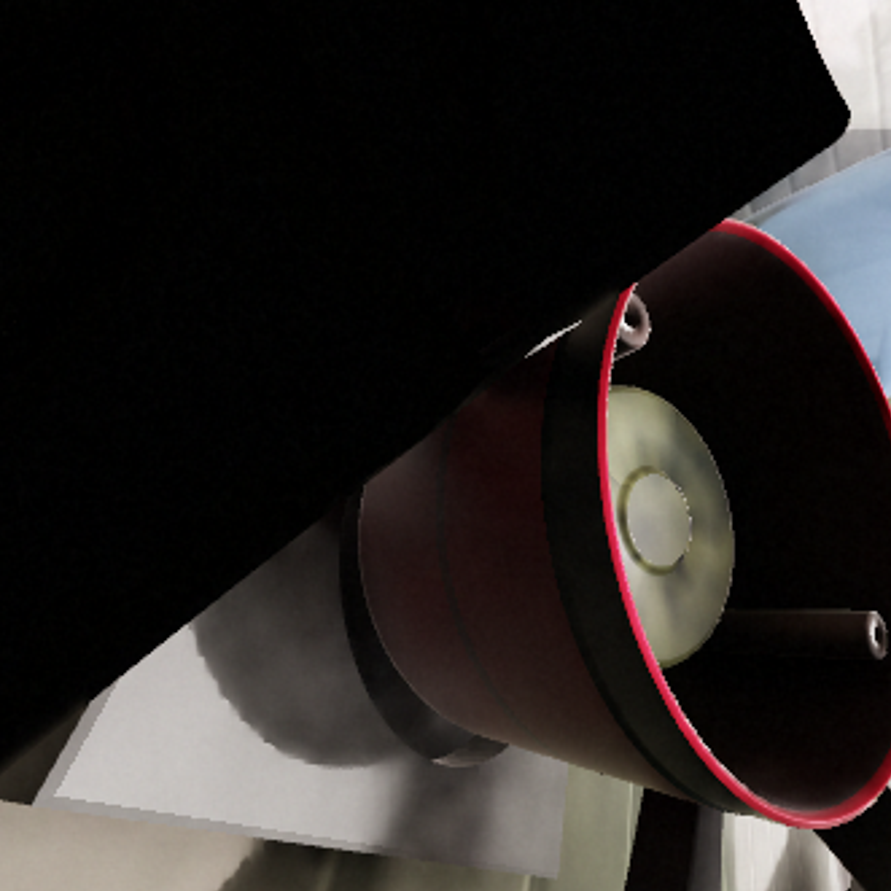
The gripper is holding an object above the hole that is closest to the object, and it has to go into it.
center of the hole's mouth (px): (479, 567)
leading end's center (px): (535, 539)
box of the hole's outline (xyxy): [340, 396, 560, 765]
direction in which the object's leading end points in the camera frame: [-0.62, 0.19, 0.76]
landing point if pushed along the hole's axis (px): (473, 548)

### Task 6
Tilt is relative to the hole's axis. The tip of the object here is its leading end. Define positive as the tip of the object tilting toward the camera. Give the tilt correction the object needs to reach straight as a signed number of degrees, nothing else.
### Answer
23.3

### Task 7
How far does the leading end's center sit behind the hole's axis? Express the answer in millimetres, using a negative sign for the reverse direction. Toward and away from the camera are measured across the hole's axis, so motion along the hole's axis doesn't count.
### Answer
-1.2

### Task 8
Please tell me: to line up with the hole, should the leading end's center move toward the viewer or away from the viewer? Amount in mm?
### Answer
away, 1.2 mm
